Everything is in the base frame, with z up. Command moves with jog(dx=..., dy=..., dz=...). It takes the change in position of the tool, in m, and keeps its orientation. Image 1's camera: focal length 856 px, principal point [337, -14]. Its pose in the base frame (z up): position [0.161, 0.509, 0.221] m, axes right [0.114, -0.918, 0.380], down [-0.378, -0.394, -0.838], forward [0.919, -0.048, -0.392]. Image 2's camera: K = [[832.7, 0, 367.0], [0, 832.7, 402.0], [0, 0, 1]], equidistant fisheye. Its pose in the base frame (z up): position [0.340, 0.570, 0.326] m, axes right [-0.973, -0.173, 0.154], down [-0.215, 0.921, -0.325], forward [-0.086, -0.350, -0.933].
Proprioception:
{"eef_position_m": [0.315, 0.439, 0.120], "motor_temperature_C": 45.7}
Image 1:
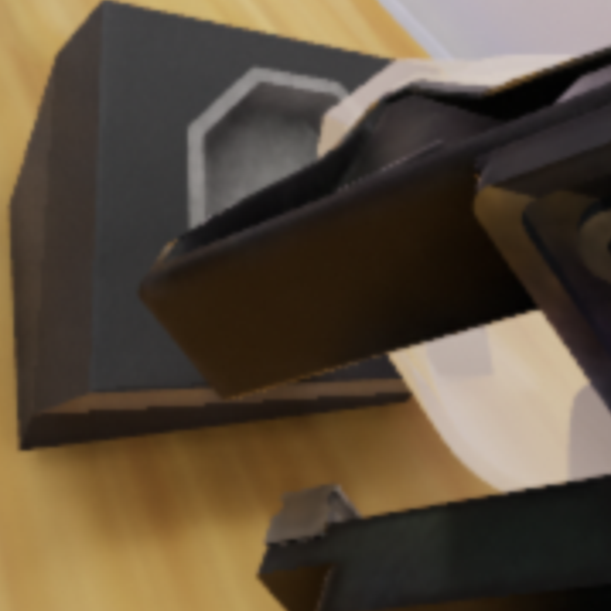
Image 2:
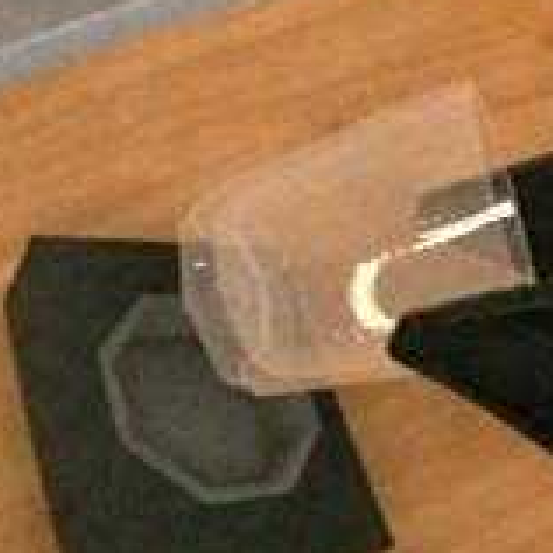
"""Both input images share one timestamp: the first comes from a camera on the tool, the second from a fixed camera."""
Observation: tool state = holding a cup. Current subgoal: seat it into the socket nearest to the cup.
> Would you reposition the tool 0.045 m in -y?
jog(dx=0.000, dy=-0.045, dz=0.000)
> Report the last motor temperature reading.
45.7 C
